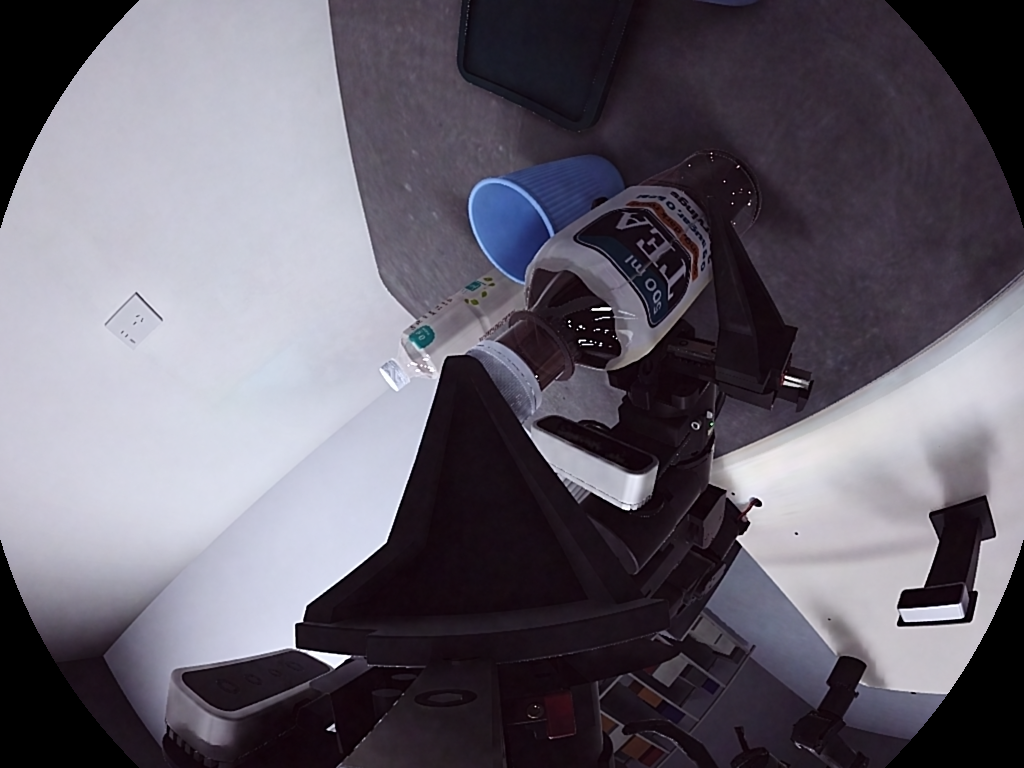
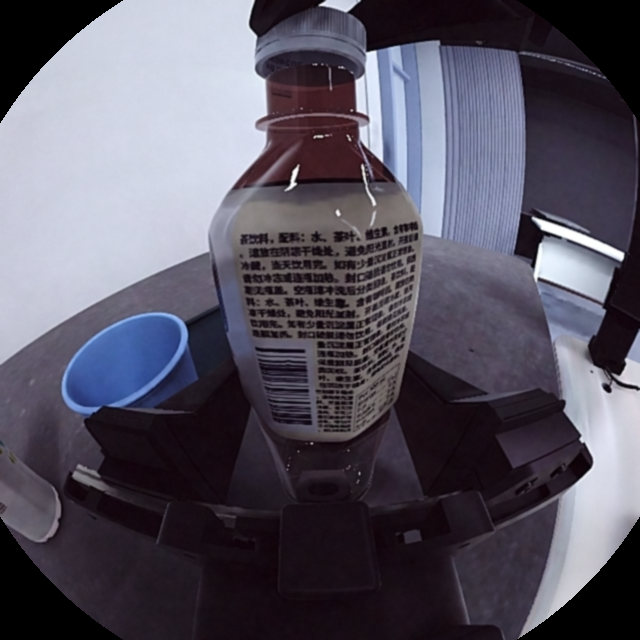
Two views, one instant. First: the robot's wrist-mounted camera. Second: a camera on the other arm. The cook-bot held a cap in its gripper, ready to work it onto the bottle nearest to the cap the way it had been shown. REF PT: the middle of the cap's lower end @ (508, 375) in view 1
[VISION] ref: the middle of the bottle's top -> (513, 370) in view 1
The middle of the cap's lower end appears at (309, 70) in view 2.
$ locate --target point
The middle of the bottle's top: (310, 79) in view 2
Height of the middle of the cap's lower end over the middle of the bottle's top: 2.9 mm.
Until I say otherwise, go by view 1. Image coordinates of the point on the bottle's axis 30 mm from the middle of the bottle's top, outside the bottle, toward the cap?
(448, 427)

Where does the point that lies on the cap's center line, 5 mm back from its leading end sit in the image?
(498, 384)

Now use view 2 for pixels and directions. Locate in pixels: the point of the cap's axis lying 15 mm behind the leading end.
(311, 30)

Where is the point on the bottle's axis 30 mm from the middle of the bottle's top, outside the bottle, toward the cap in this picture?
(306, 2)

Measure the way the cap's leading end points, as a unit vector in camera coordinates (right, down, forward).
[-0.03, 0.86, 0.51]

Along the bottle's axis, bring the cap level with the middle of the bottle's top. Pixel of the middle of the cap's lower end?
(310, 78)

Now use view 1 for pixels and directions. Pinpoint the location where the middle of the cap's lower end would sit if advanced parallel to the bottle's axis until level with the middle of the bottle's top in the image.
(513, 370)

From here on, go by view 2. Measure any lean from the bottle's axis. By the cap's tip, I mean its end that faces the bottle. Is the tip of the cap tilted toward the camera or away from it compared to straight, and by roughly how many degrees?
Toward the camera, 2°

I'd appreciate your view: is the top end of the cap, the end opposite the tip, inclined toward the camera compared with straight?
No

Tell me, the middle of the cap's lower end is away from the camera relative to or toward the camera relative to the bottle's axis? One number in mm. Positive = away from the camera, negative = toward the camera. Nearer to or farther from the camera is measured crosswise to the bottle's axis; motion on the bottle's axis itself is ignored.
0

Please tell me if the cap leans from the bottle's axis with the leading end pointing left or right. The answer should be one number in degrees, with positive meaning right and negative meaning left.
-4

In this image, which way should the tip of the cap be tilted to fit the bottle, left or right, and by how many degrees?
Right, 4 degrees
